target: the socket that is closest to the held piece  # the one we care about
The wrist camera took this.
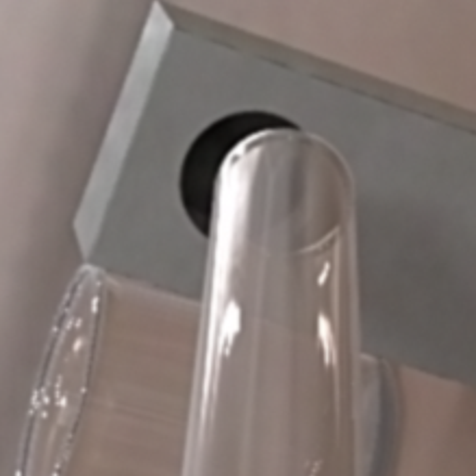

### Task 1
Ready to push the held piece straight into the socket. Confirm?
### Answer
Not yet. Tilt the held piece's tail end 10 degrees right and 5 degrees up in the image, pivoting on its leading end. Shift the held piece 3 mm left. Then guide it straight in.

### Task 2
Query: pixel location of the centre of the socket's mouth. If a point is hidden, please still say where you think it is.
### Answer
(251, 181)

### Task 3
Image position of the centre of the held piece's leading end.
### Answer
(284, 194)

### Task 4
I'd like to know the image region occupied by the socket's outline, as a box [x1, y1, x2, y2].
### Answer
[179, 111, 322, 250]

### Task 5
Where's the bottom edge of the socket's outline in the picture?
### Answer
(251, 251)

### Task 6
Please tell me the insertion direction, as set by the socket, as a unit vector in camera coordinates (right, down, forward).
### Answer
[-0.18, -0.29, 0.94]

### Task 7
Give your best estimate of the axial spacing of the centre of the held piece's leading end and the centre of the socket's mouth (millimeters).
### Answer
9

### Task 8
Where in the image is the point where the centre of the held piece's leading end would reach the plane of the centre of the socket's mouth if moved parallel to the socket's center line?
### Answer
(274, 178)

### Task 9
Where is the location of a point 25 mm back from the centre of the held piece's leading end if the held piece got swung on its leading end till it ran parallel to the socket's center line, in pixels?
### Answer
(318, 246)

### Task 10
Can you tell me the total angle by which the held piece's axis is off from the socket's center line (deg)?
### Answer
12
